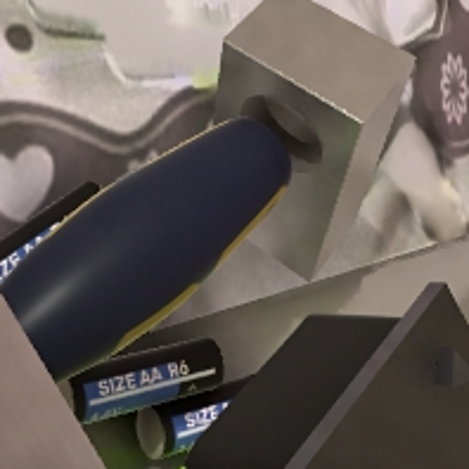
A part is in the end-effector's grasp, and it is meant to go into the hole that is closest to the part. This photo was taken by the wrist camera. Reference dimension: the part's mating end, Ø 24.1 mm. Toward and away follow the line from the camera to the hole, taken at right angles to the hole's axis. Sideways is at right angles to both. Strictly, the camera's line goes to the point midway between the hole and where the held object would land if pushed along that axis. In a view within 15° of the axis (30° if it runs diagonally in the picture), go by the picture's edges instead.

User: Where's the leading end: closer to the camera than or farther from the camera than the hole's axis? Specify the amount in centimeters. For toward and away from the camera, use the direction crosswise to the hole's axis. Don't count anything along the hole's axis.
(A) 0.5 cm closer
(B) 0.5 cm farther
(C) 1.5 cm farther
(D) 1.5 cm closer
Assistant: A
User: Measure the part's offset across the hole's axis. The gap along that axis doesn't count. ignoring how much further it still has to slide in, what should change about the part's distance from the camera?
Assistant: make it farther
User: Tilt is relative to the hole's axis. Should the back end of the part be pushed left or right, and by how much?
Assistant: Right, 9°
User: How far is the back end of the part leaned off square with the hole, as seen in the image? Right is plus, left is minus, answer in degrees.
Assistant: -9°
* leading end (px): (264, 149)
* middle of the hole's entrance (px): (280, 134)
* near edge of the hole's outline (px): (299, 113)
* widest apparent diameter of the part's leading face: 83 px
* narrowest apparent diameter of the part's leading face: 45 px
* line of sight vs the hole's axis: 56°
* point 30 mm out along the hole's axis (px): (210, 214)
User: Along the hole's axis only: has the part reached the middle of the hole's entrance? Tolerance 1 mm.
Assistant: no
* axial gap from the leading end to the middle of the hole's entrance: 1.0 cm
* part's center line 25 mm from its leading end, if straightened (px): (203, 218)
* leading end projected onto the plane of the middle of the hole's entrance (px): (285, 125)
